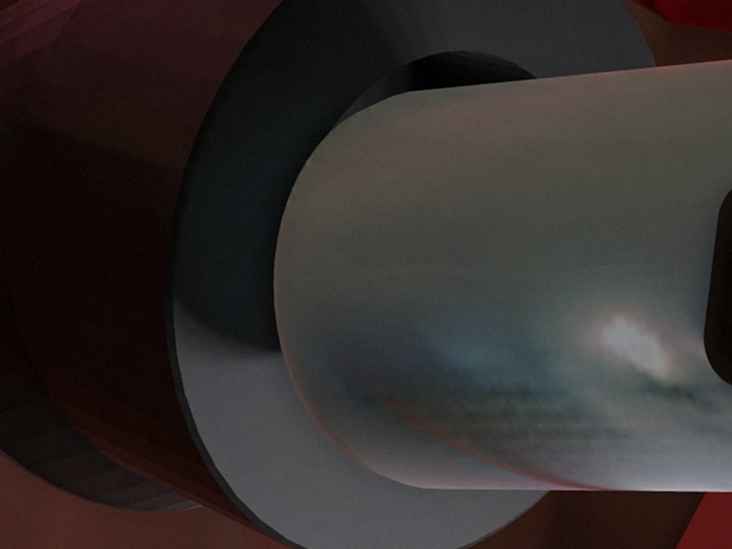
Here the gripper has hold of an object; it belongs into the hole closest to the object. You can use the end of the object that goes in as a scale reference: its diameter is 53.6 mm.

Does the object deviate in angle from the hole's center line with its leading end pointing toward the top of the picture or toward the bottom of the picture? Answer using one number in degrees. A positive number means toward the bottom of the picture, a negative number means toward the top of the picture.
15

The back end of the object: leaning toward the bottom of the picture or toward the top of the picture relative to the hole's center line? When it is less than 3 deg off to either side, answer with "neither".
Up

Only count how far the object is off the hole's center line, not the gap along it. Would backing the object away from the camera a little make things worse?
No

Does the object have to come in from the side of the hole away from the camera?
No

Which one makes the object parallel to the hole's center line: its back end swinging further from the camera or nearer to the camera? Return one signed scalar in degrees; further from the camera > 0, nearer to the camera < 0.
-1

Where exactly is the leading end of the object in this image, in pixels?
(407, 291)

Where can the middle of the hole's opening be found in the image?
(443, 251)

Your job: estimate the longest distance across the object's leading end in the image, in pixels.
378

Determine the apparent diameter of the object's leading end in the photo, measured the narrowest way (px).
266

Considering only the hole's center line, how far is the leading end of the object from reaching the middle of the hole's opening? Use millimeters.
12.7 mm

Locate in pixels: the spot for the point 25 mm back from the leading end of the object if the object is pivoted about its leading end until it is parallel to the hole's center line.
(530, 332)

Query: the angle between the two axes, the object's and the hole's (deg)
15
